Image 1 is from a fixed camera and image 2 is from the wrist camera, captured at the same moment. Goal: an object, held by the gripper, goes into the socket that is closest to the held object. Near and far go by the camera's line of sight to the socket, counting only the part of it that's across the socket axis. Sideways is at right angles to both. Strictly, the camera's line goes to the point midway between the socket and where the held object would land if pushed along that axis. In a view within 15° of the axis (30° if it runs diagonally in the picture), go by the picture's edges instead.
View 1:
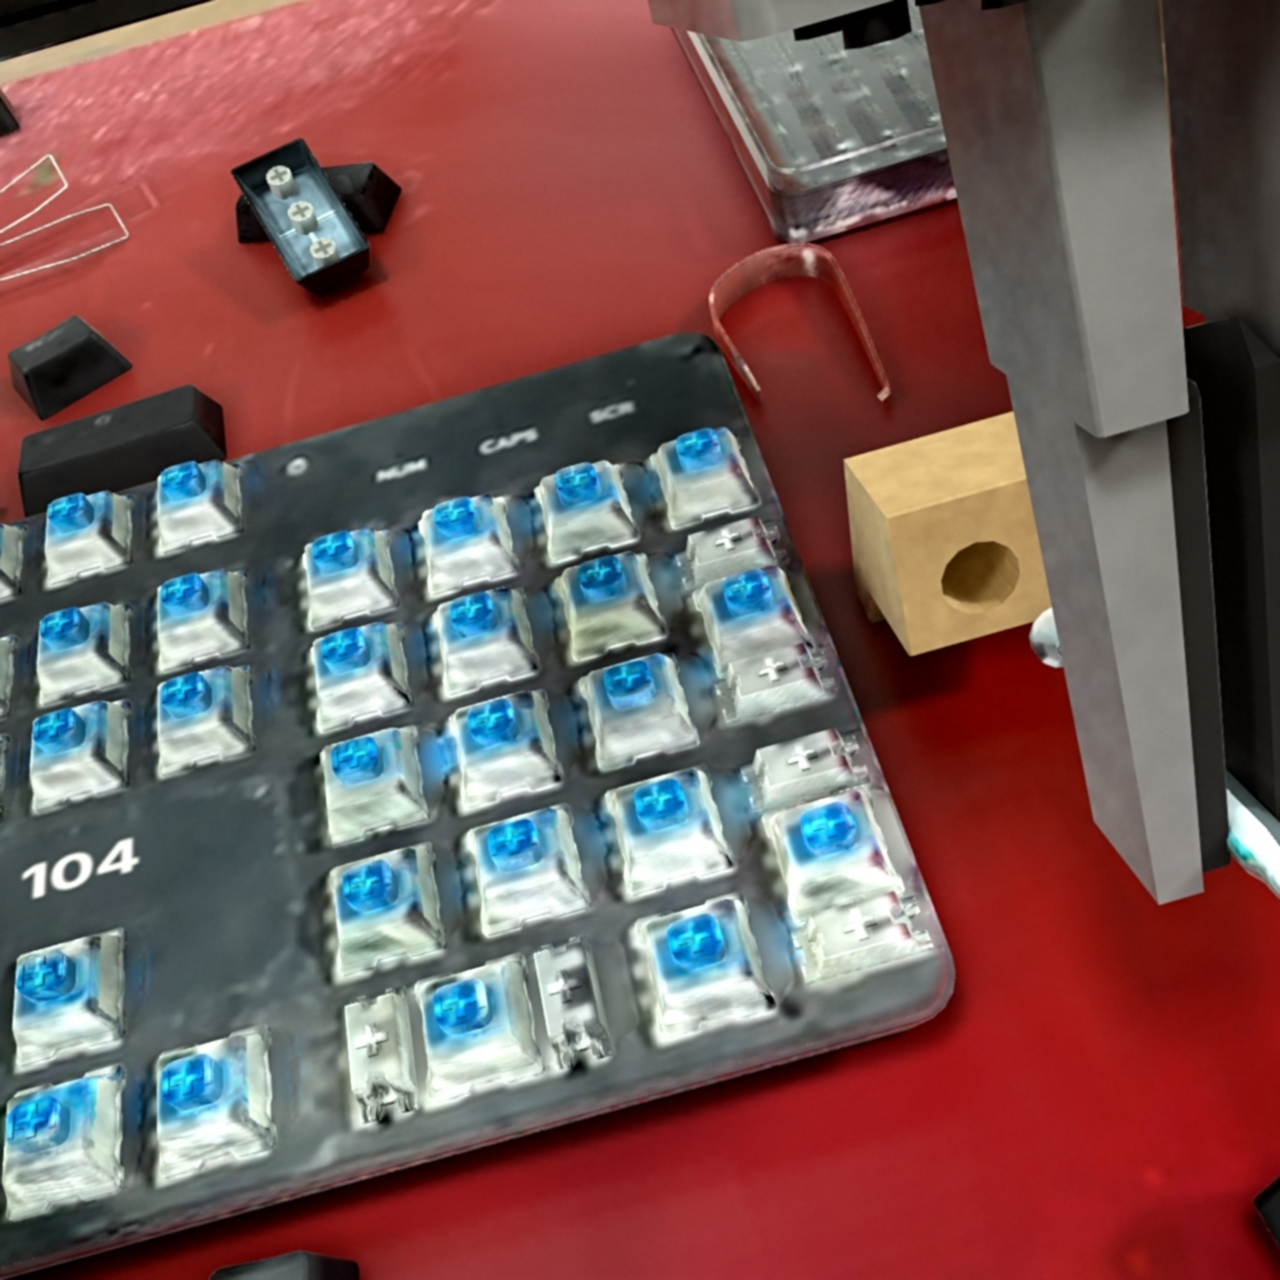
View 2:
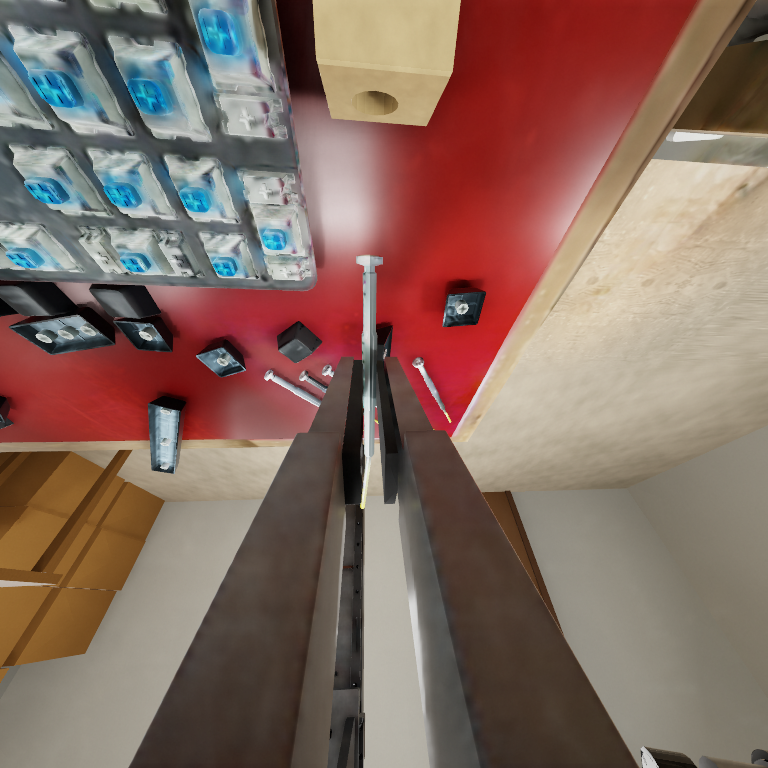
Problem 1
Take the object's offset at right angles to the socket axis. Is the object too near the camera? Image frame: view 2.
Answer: Yes

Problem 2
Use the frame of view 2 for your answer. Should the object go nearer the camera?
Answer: No

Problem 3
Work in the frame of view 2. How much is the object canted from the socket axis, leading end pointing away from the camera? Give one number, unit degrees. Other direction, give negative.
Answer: +2.6

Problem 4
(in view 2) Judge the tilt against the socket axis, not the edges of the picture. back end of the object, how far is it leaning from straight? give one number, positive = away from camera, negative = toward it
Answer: -2.6°

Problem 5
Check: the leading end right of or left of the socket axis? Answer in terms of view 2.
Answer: Left

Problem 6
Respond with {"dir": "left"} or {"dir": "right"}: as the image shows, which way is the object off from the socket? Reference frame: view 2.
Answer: {"dir": "left"}

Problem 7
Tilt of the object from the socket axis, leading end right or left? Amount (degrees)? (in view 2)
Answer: Right, 0.3 deg

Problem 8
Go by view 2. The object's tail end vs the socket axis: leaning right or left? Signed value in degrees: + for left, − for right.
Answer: +0.3

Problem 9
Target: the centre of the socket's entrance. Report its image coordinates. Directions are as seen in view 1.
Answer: (980, 577)

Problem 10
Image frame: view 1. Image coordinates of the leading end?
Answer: (1058, 631)

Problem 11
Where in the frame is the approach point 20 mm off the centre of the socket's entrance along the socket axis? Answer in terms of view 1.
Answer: (1035, 646)

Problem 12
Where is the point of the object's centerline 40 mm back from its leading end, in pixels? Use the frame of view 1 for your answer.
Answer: (1232, 824)

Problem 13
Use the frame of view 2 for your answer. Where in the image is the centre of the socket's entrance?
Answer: (375, 104)

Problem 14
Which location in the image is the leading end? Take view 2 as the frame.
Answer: (369, 255)

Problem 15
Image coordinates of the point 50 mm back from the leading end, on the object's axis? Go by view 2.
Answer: (367, 416)

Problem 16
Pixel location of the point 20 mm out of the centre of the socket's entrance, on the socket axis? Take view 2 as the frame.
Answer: (373, 206)

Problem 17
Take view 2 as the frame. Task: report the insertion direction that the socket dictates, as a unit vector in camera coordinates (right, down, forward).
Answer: [0.04, -0.88, -0.46]

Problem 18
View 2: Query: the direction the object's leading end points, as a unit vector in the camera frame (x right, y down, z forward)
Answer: [0.04, -0.90, -0.42]

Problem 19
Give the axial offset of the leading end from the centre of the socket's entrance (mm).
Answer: 31.7 mm

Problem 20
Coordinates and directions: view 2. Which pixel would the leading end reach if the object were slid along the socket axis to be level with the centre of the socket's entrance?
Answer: (371, 81)

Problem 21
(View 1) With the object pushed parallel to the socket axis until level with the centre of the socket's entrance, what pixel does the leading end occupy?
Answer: (965, 522)
